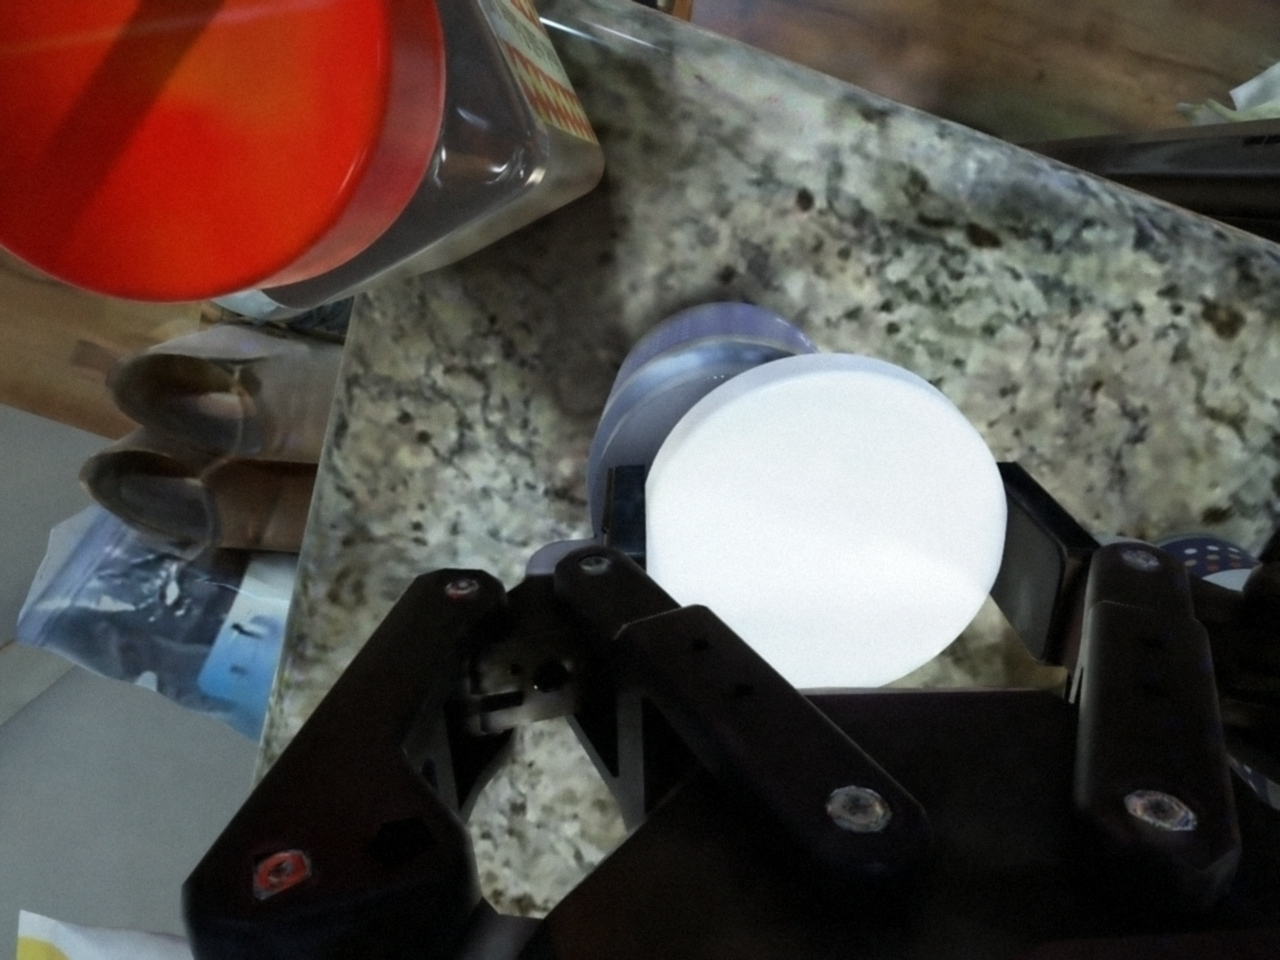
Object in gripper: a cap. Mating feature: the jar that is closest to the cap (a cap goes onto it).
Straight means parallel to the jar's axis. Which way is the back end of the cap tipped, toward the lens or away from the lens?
Away from the lens

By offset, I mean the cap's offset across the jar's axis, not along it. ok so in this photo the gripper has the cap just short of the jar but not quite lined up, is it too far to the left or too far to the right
too far to the right
